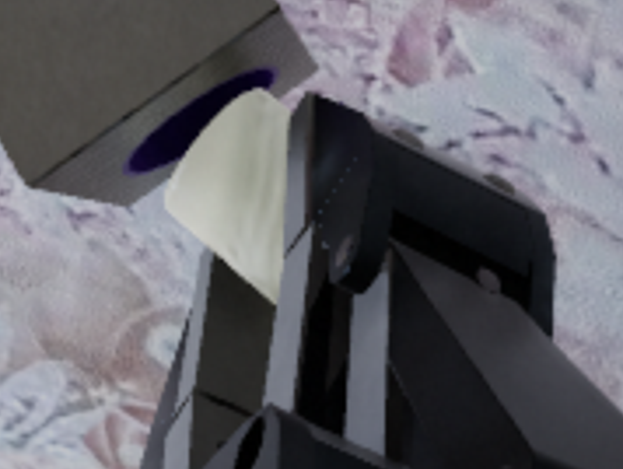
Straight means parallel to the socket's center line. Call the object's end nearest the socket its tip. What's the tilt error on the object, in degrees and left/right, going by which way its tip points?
16° left

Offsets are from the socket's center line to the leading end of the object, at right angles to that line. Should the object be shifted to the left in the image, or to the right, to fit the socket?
It should be shifted to the right.

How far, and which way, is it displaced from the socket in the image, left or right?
0.9 mm left
